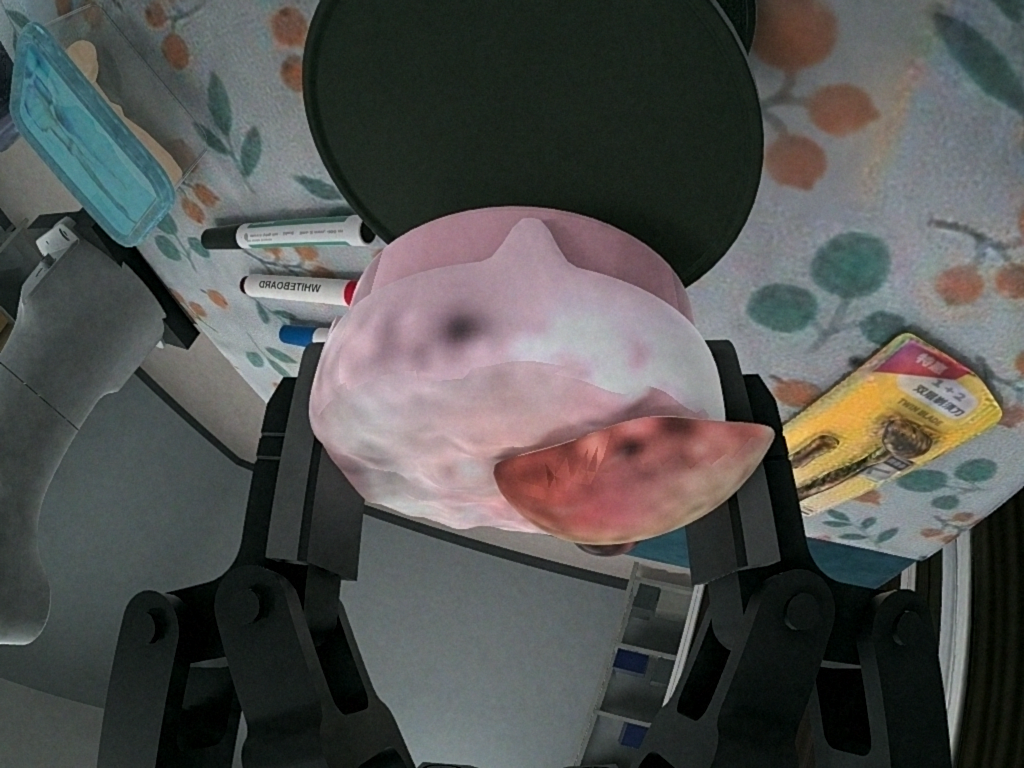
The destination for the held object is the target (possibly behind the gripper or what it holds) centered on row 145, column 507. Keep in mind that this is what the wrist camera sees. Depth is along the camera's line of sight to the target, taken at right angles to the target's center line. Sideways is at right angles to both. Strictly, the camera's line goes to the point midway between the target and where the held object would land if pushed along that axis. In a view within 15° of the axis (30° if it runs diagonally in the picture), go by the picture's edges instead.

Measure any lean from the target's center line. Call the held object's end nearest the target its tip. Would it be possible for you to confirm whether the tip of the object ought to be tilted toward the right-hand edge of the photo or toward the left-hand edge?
It ought to be tilted toward the right-hand edge.
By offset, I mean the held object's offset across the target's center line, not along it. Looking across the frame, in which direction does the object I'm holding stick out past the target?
To the right.
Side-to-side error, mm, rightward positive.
17.8 mm
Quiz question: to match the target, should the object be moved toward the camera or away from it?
Toward it
